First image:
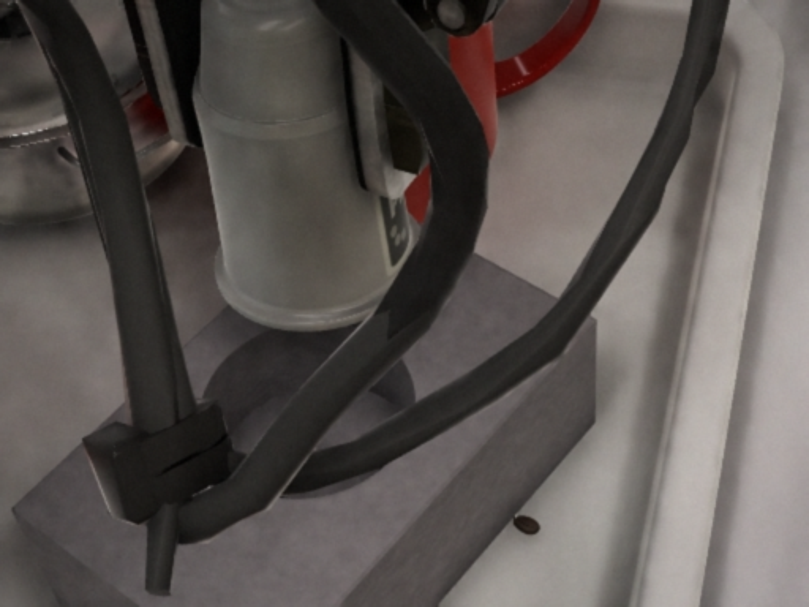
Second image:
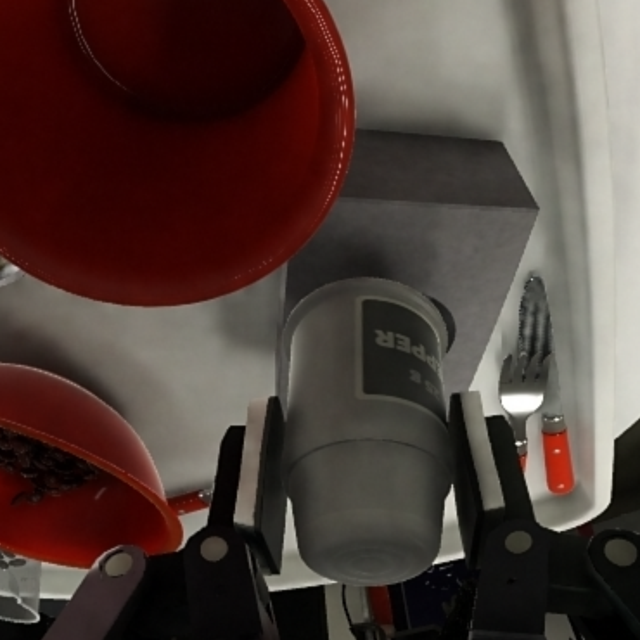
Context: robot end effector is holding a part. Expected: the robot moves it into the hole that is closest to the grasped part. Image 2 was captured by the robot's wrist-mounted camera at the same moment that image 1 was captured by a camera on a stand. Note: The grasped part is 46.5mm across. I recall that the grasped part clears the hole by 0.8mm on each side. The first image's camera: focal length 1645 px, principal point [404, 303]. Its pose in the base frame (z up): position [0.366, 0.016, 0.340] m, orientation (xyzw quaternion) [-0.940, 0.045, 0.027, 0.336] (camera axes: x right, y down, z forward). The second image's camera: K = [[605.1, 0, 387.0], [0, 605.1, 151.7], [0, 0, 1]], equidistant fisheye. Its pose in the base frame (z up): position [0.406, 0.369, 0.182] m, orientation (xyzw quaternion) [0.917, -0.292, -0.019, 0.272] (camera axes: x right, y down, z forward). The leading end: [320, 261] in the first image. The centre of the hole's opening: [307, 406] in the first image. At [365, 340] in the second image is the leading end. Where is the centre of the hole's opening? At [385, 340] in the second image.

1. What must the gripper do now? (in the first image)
Tilt the part's tail end 9 degrees nearer to the camera, pivoting on its leading end. Shift the part 9.2 mm to the left and 23.4 mm nearer to the camera. Then push it straight in.
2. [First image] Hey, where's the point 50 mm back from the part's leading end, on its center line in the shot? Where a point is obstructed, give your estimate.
[288, 73]
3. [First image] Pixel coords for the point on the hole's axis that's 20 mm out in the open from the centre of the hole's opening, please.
[295, 351]
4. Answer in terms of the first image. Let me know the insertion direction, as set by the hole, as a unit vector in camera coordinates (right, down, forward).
[0.08, 0.63, 0.77]
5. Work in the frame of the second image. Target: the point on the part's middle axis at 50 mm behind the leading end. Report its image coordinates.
[367, 484]
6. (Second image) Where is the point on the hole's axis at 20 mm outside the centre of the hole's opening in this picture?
[393, 387]
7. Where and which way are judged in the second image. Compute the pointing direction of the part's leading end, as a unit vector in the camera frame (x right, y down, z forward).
[-0.04, -0.41, 0.91]
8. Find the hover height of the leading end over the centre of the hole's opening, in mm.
19.9 mm
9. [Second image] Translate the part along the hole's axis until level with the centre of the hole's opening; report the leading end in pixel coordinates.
[359, 292]
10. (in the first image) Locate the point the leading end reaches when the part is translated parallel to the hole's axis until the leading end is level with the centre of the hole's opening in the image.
[330, 318]
